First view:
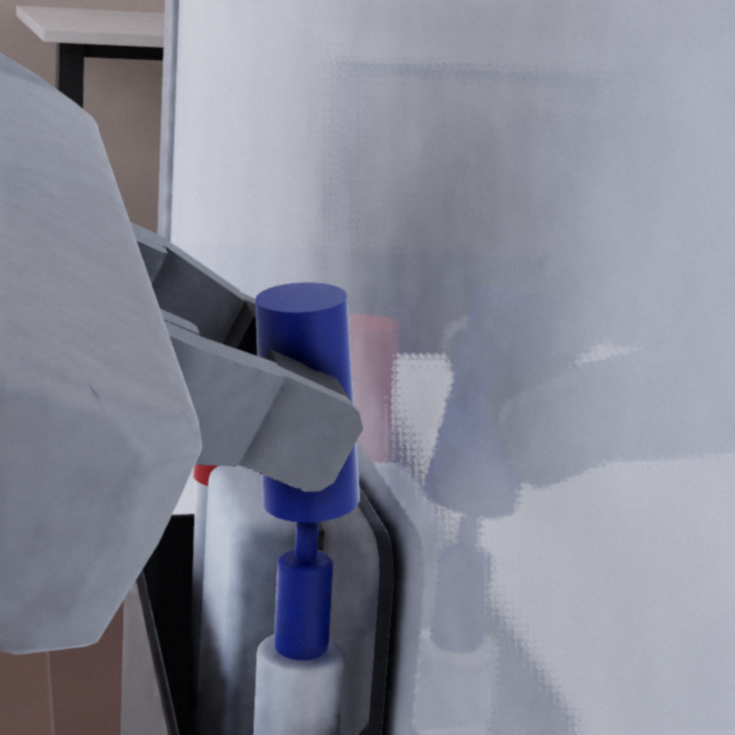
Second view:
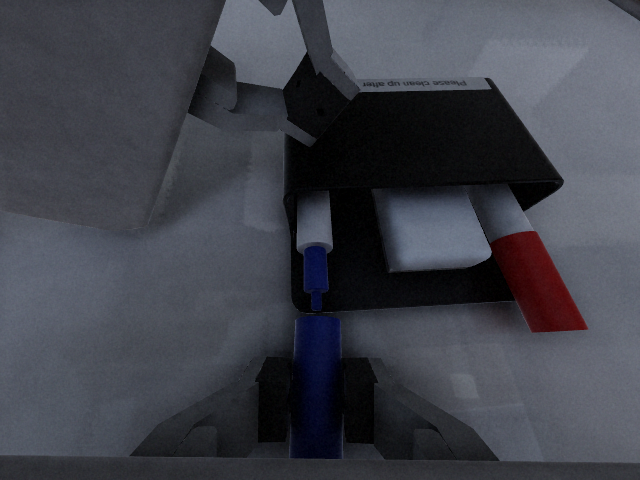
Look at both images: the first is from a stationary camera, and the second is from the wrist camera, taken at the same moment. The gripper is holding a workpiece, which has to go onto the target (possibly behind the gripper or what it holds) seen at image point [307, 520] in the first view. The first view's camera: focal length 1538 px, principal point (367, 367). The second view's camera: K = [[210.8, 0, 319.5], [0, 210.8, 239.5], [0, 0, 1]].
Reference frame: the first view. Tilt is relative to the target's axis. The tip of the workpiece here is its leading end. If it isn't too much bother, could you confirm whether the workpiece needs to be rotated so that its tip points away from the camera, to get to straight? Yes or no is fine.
No
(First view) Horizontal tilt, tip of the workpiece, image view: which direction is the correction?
Left
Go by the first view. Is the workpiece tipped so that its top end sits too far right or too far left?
left
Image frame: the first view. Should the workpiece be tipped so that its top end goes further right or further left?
right
